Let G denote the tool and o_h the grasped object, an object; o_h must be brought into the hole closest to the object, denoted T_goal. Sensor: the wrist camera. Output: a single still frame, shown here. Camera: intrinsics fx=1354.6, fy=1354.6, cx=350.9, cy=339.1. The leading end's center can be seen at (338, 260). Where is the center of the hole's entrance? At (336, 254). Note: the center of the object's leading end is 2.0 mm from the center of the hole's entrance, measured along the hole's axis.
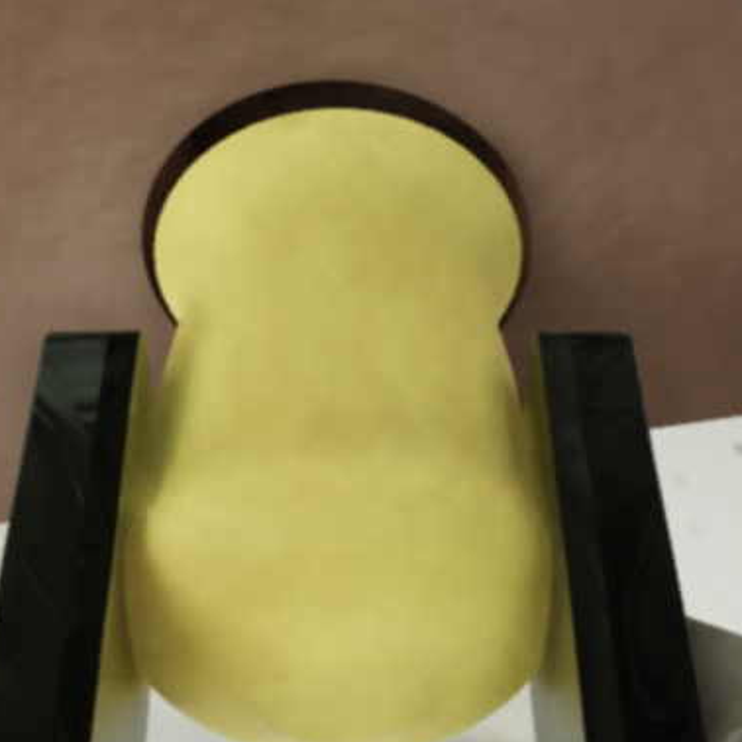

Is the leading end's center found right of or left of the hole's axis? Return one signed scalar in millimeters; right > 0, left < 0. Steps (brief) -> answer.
Leading end at (338, 260), hole at (336, 254)
Gap along the axis ≈ 2.0 mm
Pushed straight in, it lands at (338, 248)
Its miss has a component of 2.0 px right
Scale that way ≈ 10.44 px/mm
Offset = 2.0 / 10.44 = 0.2 mm
Answer: 0.2
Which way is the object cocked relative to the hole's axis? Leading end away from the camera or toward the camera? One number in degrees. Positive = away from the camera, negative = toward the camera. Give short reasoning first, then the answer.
If it were straight, the object would be seen about 36° from end-on
It's seen about 39° from end-on
Its rear end leans 39 - 36 = 3° away from the camera, so its leading end points toward the camera
Answer: -3
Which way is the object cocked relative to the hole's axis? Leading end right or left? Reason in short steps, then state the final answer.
Leading end at (338, 260)
30 mm back along its center line: (338, 503)
If it were straight, that would be at (326, 488)
The difference has a component of 12.5 px right
At about 12.86 px/mm, that's 12.5 / 12.86 = 1.0 mm
Its rear end leans asin(1.0 / 30) = 2° that way, so its leading end points left
Answer: Left
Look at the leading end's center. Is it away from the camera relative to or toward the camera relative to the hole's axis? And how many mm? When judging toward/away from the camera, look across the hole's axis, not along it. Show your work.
Leading end at (338, 260), hole at (336, 254)
Gap along the axis ≈ 2.0 mm
Pushed straight in, it lands at (338, 248)
Its miss has a component of 6.1 px toward the camera
Scale that way ≈ 8.5 px/mm
Offset = 6.1 / 8.5 = 0.7 mm
Answer: Toward, 0.7 mm
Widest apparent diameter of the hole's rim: 390 px
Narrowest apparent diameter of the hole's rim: 317 px
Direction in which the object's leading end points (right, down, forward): [-0.01, -0.67, 0.74]
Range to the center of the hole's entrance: 13.0 cm
